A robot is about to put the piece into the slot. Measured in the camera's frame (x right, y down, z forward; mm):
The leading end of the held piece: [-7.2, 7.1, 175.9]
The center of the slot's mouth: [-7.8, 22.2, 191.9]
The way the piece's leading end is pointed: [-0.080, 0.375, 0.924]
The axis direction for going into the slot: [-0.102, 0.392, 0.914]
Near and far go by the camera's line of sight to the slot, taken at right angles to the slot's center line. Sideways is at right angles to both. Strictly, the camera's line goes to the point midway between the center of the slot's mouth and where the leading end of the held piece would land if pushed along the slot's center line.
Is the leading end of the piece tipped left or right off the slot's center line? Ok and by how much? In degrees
Right, 1°

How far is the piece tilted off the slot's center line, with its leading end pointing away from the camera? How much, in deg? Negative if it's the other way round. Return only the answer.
1

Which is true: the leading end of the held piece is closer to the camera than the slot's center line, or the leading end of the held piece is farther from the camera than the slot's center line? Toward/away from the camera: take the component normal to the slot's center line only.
Farther

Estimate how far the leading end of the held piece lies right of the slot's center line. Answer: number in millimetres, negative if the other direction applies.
-2.8
